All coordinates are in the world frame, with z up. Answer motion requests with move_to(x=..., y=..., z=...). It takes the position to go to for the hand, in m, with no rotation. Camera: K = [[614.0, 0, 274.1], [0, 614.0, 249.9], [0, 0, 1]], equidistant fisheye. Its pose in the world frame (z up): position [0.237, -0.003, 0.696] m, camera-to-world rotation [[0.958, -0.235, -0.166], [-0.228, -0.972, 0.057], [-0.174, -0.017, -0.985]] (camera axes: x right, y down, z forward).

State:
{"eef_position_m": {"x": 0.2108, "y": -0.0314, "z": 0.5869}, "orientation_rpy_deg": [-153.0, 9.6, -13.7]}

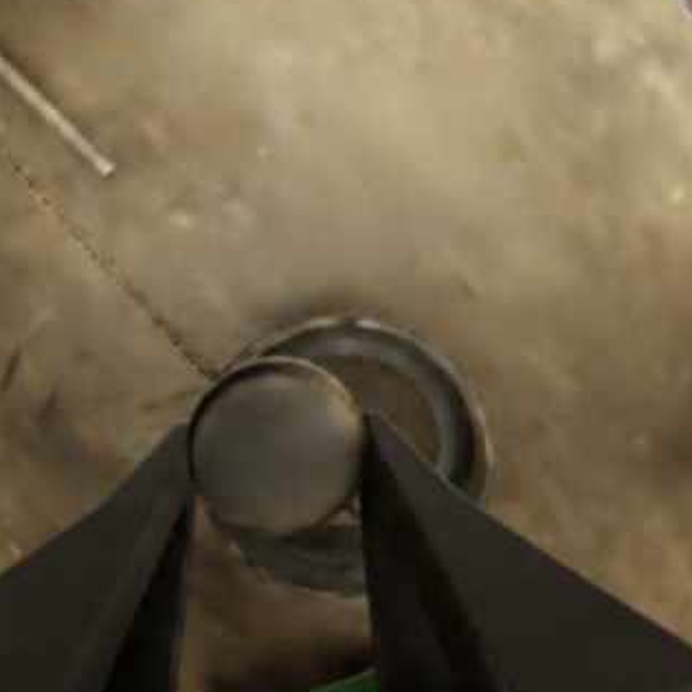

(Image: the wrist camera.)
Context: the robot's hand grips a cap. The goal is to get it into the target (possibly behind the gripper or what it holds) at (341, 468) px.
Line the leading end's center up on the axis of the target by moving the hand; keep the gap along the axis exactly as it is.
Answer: move_to(x=0.2198, y=-0.0426, z=0.5869)
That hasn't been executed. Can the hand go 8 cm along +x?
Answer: move_to(x=0.2908, y=-0.0314, z=0.5869)
